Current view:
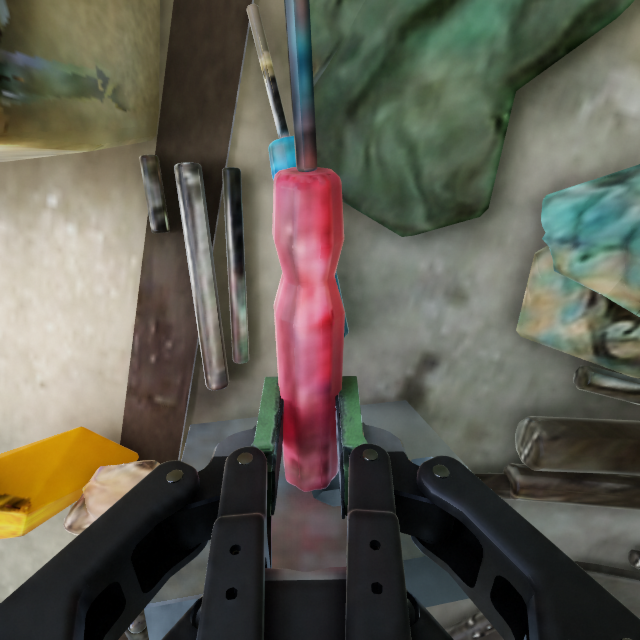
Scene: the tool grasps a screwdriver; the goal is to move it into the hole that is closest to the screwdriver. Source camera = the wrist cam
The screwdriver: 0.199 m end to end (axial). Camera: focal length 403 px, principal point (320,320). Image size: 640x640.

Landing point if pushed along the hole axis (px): (311,486)
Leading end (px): (311,471)
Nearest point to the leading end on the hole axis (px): (338,470)
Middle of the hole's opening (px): (338,486)
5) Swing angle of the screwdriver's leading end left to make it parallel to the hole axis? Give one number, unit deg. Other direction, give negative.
-1
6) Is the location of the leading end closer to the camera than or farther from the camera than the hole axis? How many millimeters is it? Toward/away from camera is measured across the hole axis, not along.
Farther, 0.3 mm
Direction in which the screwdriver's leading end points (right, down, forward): [0.01, 0.86, 0.51]
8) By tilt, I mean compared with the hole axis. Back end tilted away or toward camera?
toward
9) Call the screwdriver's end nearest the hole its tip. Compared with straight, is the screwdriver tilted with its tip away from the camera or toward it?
It's tilted with its tip away from the camera.
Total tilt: 17°
